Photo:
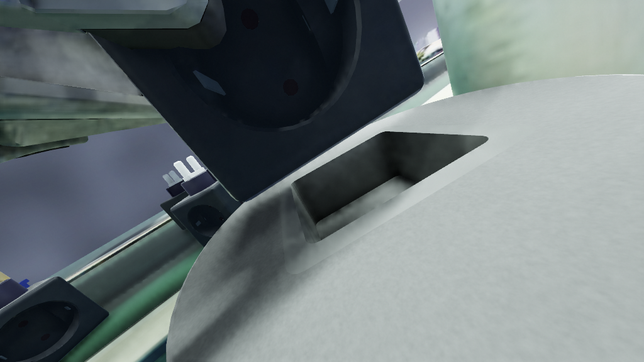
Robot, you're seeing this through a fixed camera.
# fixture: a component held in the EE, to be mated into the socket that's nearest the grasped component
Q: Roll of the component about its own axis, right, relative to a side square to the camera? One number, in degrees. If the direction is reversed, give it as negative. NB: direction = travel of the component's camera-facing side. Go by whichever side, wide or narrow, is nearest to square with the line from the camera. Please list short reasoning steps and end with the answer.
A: Across its leading end, its midline runs from [260, 178] to [379, 102]
Square to the camera, that would run from [261, 177] to [382, 101]
So it's rolled about 4° right
Answer: +4
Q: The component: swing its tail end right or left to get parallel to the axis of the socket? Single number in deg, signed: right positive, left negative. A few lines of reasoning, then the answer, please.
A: Leading end at [319, 140]
30 mm back along its center line: [272, 63]
If it were straight, that would be at [279, 59]
The difference has a component of 7.2 px left
At about 3.01 px/mm, that's 7.2 / 3.01 = 2.4 mm
Its tail end leans asin(2.4 / 30) = 5° that way, so its leading end points right
Answer: +5
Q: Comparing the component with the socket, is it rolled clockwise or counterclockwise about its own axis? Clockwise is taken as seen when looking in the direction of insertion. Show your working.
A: Across its leading end, its midline runs from [260, 178] to [379, 102]
Matched to the socket, that would run from [259, 180] to [377, 102]
So it's rolled about 4° clockwise
Answer: Clockwise
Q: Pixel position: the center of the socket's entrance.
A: [359, 167]
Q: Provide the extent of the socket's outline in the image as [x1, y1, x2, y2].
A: [289, 131, 496, 249]
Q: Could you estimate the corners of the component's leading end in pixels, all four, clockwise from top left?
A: [267, 164], [356, 107], [428, 91], [245, 208]
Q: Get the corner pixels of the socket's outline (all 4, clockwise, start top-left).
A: [289, 183], [383, 131], [496, 136], [306, 249]
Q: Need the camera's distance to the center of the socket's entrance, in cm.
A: 8.2 cm
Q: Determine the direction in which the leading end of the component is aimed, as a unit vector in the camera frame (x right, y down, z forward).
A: [0.51, 0.79, 0.33]
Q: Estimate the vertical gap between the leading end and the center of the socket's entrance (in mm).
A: 17.4
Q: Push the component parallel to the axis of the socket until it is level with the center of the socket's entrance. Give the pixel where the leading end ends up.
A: [338, 178]
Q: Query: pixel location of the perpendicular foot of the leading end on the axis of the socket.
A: [342, 129]
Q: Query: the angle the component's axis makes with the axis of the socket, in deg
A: 5
